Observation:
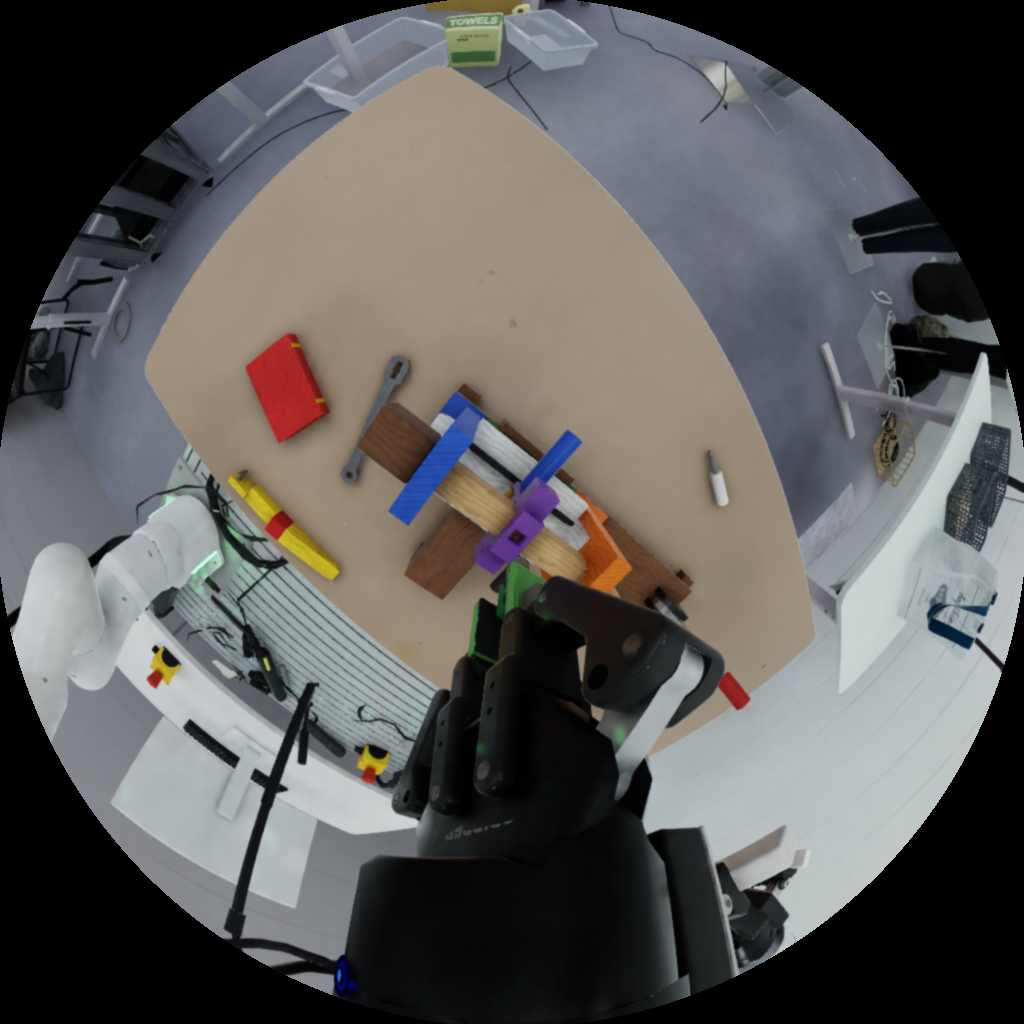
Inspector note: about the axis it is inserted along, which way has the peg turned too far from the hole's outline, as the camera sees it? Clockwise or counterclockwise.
clockwise

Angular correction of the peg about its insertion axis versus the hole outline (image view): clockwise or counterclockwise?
counterclockwise
